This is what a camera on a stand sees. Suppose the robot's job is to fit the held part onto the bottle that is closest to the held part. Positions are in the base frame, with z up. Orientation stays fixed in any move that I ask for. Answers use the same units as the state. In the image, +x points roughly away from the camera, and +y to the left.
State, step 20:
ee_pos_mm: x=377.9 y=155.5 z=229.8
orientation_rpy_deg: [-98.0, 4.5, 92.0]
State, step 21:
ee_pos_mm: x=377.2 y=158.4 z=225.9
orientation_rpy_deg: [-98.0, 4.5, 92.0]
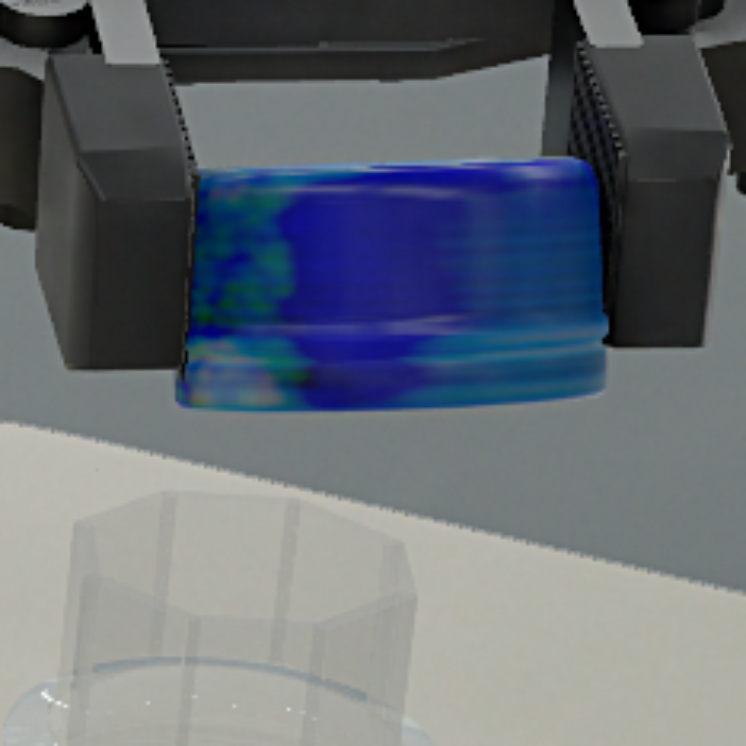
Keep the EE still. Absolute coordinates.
x=377.2 y=158.4 z=225.9
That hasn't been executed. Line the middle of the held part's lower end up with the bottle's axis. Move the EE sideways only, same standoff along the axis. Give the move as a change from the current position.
x=-1.6 y=9.7 z=0.0
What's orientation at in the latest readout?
[-98.0, 4.5, 92.0]
